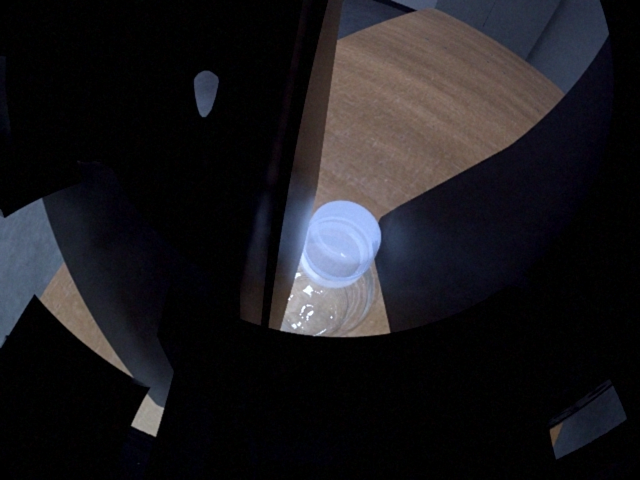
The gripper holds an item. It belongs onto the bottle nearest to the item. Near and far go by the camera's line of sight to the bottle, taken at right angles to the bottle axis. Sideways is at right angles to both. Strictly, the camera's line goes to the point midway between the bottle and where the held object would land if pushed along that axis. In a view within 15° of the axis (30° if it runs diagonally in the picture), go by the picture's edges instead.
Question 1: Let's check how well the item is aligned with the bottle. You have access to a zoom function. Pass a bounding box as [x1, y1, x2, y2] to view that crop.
[270, 180, 400, 310]
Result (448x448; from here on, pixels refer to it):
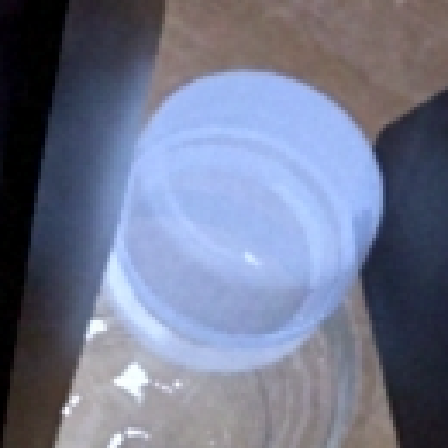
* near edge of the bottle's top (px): (171, 361)
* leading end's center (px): (235, 231)

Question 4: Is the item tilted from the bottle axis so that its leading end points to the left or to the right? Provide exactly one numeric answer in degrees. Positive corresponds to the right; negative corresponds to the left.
-1.3
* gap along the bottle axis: 7.9 mm

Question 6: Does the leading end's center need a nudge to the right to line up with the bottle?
no

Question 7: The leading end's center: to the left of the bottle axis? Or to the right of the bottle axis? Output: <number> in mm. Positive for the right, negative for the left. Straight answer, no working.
0.7
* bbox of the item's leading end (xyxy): [111, 125, 353, 349]

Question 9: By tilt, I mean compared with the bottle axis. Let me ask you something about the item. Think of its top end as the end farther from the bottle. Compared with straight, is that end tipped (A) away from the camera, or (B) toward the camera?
A

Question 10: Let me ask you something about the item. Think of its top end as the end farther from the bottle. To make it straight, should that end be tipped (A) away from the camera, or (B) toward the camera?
B
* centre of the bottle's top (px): (220, 251)
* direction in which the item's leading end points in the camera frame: [-0.17, 0.47, 0.87]
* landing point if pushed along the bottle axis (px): (224, 255)
